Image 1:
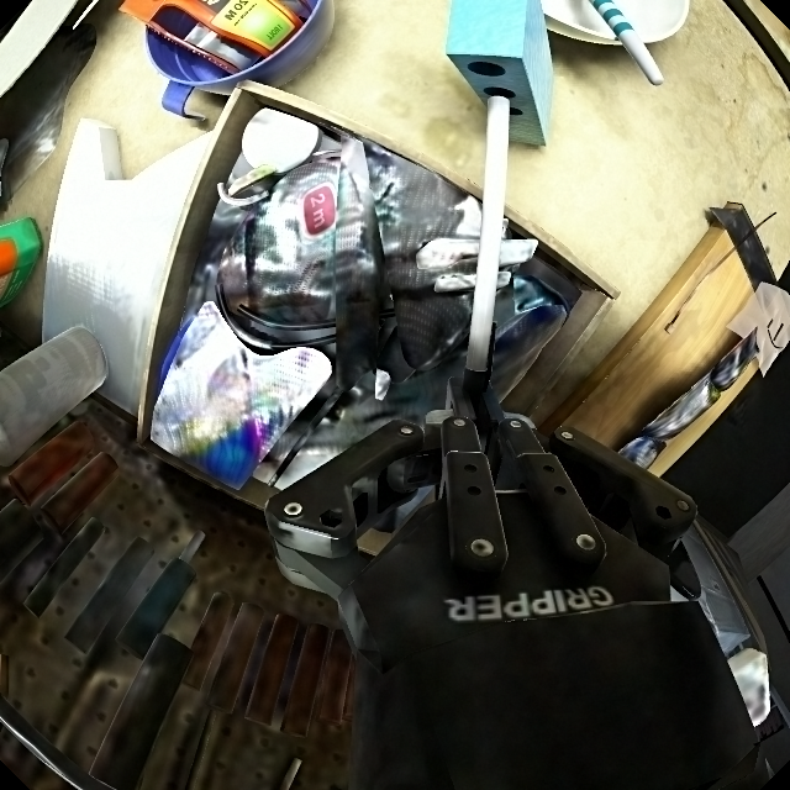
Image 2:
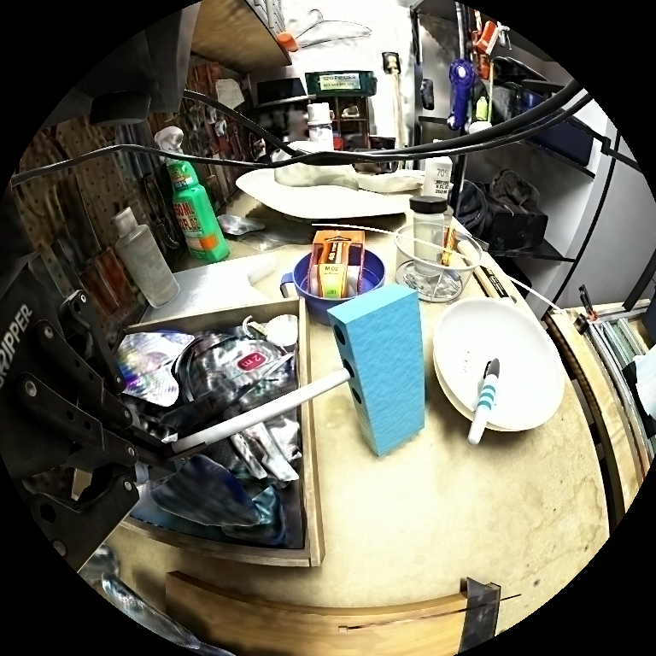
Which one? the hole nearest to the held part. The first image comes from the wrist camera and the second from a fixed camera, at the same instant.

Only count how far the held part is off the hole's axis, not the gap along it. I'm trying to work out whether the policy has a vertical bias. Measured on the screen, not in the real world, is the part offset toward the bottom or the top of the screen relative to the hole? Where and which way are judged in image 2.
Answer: Bottom

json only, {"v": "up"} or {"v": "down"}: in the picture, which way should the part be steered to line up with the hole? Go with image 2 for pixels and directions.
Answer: {"v": "up"}

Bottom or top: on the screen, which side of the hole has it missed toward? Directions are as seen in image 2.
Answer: bottom

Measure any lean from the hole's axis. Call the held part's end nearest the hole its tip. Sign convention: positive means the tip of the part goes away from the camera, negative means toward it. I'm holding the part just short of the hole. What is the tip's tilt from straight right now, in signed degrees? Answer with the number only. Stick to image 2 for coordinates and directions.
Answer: 7

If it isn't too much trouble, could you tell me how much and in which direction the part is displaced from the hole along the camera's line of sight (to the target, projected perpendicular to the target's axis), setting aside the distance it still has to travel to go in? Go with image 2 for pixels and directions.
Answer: 2.7 mm away from the camera

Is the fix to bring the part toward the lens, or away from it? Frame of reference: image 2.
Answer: Toward the lens, 2.7 mm.
